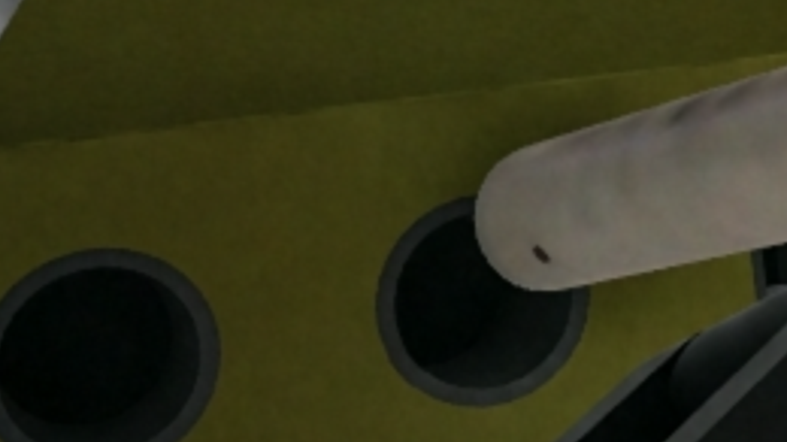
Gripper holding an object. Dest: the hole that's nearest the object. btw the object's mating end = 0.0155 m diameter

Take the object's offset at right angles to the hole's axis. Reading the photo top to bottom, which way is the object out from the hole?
Toward the top
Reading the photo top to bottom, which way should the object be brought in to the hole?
Toward the bottom
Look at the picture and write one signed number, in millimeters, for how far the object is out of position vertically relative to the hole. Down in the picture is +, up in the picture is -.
-8.5 mm
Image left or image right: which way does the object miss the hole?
Image right
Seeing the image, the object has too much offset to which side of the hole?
The right
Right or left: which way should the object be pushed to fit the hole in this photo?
It should be pushed to the left.
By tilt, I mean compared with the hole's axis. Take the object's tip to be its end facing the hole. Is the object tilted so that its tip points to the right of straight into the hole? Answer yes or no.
no
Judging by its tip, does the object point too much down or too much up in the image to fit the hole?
down
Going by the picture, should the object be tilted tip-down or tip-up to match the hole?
tip-up
